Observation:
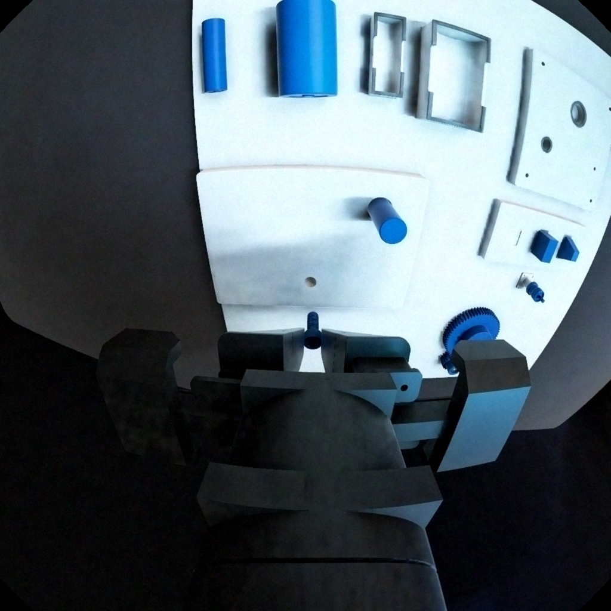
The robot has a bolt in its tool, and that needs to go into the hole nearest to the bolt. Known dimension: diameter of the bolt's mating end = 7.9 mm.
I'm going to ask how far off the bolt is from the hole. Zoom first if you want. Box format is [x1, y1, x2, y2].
[280, 260, 380, 360]
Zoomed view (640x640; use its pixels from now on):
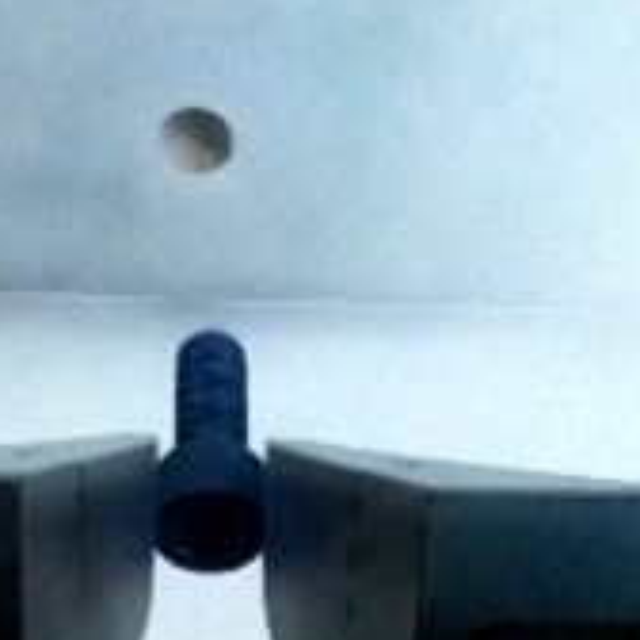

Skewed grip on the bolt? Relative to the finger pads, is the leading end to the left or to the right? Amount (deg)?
0°

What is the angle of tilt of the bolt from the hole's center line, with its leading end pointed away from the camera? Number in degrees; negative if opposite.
1

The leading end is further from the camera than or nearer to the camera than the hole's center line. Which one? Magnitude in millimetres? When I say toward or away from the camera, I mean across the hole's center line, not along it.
Further, 17 mm
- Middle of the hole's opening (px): x=193, y=142
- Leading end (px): x=211, y=358
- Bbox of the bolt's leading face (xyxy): [176, 330, 247, 385]
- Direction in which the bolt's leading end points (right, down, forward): [0.03, -0.61, 0.80]
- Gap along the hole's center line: 18 mm
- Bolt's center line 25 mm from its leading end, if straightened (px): x=209, y=516
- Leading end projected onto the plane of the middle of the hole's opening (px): x=213, y=259
